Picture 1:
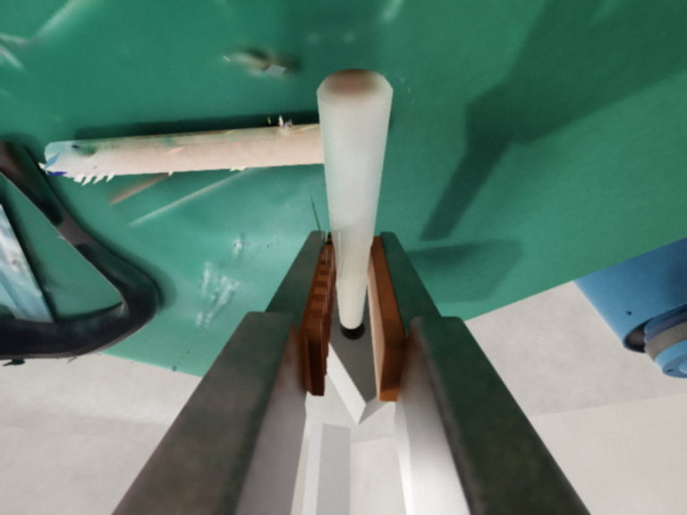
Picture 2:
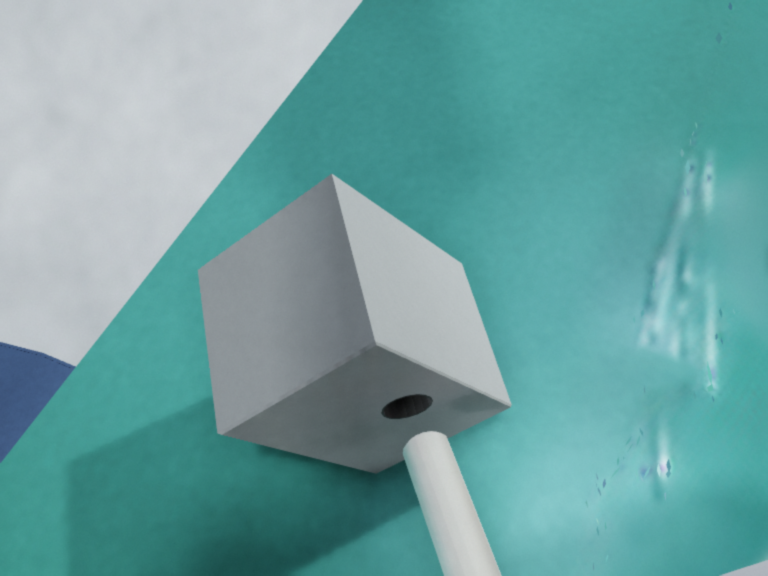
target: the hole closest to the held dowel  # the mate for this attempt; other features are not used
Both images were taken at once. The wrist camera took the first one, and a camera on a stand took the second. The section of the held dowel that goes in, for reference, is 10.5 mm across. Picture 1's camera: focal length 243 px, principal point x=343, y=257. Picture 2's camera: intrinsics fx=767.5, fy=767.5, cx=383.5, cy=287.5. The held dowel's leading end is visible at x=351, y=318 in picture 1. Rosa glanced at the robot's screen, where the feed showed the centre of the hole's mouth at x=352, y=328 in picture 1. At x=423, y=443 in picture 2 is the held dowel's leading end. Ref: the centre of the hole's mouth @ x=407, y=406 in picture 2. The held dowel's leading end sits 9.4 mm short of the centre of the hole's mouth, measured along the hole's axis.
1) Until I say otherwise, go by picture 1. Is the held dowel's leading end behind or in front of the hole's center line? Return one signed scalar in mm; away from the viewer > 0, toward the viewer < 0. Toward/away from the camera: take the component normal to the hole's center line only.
0
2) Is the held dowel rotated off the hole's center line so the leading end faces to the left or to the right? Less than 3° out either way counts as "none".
none
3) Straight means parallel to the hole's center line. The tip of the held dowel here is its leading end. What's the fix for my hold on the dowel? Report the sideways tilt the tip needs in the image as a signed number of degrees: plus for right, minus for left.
-2°
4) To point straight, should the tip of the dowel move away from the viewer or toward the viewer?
toward
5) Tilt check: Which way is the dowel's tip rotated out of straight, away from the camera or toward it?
The tip is rotated 12° away from the camera.
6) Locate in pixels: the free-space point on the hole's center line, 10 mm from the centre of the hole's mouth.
x=354, y=318
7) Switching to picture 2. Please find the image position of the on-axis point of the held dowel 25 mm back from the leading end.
x=461, y=544
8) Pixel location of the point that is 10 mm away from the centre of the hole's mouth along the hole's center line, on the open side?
x=418, y=447
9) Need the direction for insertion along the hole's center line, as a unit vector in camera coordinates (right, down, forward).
[-0.23, -0.81, 0.54]
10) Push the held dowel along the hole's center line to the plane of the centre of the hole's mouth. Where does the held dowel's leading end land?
x=413, y=405
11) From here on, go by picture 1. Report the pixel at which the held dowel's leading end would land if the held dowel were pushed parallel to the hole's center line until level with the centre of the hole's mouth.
x=349, y=327
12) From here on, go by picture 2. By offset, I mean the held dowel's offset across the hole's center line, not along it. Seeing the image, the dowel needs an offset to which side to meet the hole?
The left
